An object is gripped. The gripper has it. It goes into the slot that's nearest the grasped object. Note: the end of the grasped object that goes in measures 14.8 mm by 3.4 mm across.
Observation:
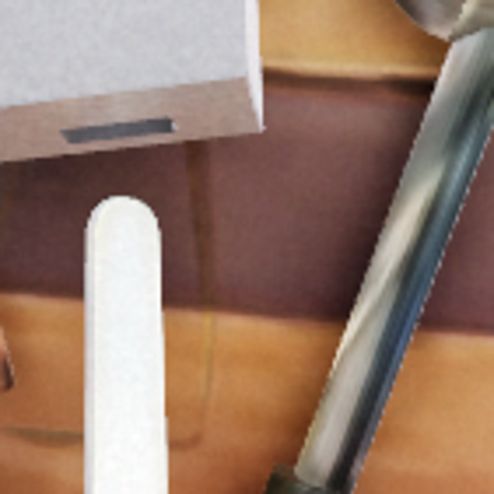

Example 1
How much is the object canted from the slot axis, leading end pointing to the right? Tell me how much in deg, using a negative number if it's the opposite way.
1.7
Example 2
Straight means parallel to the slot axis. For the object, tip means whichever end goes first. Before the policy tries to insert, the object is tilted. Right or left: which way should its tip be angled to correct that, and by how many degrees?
Left, 1.7 degrees
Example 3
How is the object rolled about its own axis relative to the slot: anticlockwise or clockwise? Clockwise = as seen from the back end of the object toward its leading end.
clockwise
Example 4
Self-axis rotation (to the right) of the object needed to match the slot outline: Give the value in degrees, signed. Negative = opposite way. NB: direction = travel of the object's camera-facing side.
-38.8
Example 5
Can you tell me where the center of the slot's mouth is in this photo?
(118, 130)
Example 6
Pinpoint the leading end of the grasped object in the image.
(122, 197)
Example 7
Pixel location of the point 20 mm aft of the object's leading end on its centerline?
(124, 306)
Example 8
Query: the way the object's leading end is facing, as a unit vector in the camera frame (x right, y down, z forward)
[-0.02, -1.00, 0.02]
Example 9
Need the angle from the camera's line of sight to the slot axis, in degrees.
72.8
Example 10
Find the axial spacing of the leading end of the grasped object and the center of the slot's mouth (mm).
12
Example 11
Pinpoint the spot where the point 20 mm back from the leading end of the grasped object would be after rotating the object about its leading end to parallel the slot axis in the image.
(127, 306)
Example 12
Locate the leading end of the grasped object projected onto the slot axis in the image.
(121, 197)
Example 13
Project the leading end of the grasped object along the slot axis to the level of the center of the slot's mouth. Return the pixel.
(119, 131)
